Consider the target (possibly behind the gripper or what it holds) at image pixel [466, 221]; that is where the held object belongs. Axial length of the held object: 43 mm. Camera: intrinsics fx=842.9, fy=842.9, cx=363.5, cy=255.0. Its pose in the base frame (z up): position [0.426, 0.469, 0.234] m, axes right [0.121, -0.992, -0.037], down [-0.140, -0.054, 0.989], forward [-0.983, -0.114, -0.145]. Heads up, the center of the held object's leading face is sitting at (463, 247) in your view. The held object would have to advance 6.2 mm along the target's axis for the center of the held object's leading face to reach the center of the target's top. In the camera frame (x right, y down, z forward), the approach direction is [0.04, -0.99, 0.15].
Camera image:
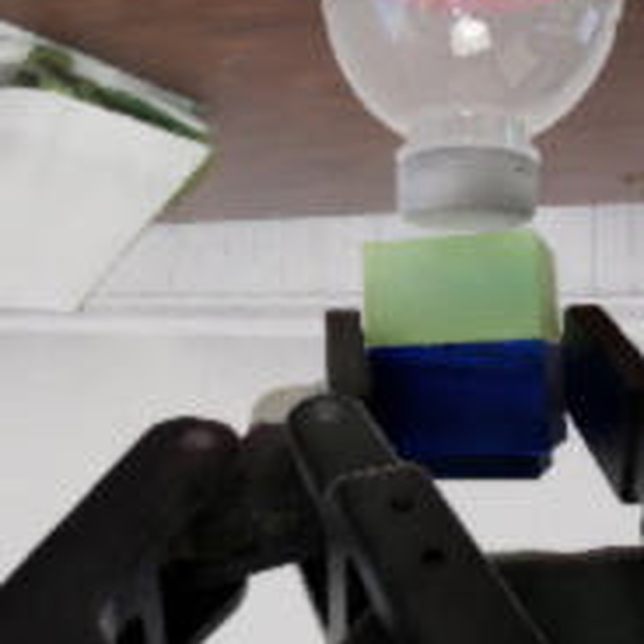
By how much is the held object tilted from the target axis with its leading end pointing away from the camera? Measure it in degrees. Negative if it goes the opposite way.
0.0

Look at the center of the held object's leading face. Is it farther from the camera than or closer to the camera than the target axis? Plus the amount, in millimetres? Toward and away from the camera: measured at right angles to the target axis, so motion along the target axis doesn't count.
Hard to tell from this view: probably between 11.0 mm closer and 5.0 mm farther. A closer look or another angle would help.

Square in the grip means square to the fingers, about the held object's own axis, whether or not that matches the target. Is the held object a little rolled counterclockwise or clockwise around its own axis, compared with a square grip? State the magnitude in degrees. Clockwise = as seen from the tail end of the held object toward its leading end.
22.1° counterclockwise

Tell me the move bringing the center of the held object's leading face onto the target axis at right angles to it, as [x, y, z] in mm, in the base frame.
[-4.5, -1.5, 0.0]

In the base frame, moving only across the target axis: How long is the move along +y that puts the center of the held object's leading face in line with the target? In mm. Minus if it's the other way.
-1.5

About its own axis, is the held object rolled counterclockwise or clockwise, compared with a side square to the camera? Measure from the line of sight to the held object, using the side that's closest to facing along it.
counterclockwise

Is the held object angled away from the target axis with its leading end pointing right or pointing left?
left

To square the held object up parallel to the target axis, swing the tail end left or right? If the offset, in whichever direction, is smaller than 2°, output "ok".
left

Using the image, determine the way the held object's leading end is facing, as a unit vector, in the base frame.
[-0.02, 0.07, -1.00]

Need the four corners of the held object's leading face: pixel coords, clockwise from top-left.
(360, 243), (534, 227), (554, 252), (407, 264)

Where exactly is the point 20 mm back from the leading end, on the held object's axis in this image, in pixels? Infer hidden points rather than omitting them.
(469, 350)

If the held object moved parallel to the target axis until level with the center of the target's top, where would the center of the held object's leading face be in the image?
(464, 216)

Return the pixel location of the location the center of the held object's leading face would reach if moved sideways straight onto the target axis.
(465, 251)

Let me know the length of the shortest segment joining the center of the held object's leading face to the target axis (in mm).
4.7
